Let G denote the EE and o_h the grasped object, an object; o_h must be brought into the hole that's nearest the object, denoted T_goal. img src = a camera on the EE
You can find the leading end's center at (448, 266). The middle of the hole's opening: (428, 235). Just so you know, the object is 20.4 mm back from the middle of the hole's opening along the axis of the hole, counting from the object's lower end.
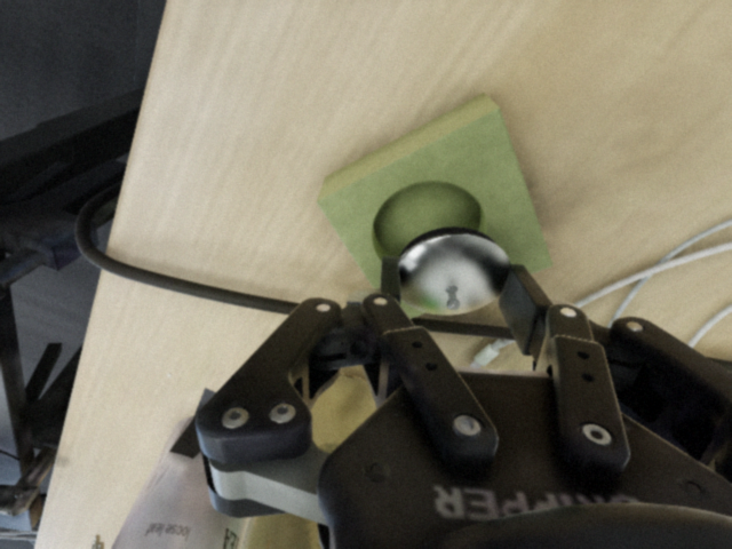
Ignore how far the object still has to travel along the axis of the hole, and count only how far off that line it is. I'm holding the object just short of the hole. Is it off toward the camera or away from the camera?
It's off away from the camera.

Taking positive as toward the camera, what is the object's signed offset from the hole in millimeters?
-6.2 mm

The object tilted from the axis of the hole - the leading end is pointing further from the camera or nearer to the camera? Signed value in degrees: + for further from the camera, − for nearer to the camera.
-11.4

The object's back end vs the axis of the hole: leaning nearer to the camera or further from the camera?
Further

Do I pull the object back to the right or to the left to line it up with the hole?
left

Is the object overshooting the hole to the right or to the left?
right

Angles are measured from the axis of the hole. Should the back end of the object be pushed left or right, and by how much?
Right, 3.4°

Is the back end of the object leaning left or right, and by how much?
Left, 3.4°

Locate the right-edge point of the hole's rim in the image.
(486, 223)

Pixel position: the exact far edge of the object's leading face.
(454, 298)

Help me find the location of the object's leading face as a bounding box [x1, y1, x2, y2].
[397, 226, 502, 299]

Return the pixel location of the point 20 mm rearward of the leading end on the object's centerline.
(453, 300)

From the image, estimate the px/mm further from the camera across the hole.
1.8

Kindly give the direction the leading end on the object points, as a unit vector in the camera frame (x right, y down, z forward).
[0.05, -0.73, 0.69]

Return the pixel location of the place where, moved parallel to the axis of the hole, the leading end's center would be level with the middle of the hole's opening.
(443, 243)
